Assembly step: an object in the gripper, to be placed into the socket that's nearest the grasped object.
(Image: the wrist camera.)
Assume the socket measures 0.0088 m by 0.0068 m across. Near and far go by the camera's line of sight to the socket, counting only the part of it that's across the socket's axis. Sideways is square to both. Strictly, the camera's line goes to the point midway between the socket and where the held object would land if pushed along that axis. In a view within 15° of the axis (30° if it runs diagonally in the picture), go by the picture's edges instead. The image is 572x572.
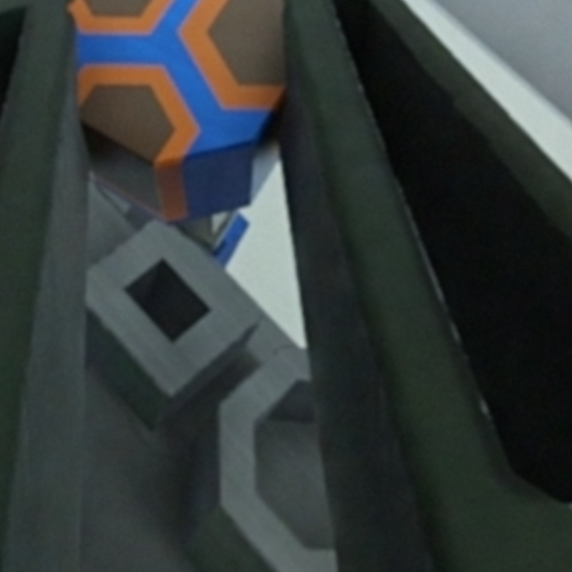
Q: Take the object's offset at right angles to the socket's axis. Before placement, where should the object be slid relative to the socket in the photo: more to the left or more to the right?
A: It should be slid more to the right.

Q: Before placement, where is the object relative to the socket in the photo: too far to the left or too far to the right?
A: It's too far to the left.

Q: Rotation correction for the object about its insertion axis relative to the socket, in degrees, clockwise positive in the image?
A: +15

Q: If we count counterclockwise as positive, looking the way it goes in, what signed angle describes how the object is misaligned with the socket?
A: 15°

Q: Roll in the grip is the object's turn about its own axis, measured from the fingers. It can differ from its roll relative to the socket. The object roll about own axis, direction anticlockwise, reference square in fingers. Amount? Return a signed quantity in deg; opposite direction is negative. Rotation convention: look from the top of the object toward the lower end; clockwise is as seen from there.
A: -35

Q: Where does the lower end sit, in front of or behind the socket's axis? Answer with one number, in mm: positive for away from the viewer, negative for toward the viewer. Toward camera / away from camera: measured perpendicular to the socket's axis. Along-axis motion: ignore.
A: -0.9

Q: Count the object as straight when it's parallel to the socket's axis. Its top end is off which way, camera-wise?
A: Toward the camera.

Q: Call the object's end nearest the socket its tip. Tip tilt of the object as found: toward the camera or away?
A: As found, the tip is tilted 19° away from the camera.
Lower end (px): (194, 209)
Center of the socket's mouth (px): (167, 299)
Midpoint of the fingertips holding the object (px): (175, 10)
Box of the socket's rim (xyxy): [121, 256, 212, 344]
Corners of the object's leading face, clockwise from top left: (177, 166), (243, 204), (213, 254), (146, 214)
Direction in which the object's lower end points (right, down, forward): [0.03, 0.39, 0.92]
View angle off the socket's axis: 27°

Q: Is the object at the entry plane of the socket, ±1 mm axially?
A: No
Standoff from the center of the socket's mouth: 22.1 mm
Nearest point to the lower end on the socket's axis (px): (210, 209)
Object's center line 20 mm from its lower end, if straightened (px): (244, 99)
